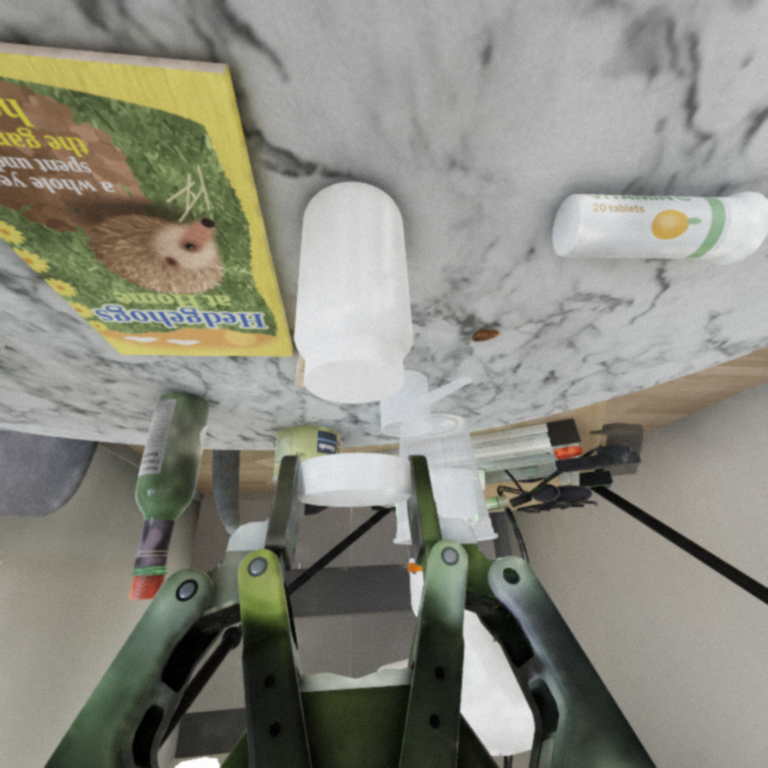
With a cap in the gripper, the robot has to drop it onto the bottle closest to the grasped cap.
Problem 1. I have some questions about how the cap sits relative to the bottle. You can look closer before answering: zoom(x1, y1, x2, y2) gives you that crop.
zoom(250, 300, 490, 540)
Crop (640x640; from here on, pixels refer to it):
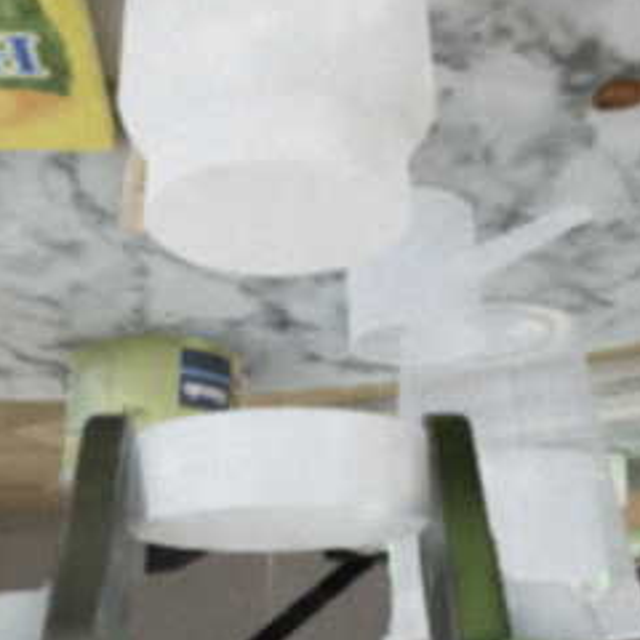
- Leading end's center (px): (282, 445)
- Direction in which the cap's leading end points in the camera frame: [-0.03, -0.91, 0.42]
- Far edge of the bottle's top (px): (279, 276)
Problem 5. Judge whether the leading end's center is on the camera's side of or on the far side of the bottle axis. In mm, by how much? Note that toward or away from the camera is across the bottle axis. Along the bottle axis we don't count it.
17 mm to the far side
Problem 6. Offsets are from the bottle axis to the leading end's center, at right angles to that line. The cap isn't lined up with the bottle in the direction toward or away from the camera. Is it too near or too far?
Too far
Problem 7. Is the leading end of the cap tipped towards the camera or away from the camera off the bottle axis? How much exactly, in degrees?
1° towards
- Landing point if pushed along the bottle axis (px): (280, 267)
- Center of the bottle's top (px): (279, 224)
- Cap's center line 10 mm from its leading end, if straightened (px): (282, 511)
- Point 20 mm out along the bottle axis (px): (280, 346)
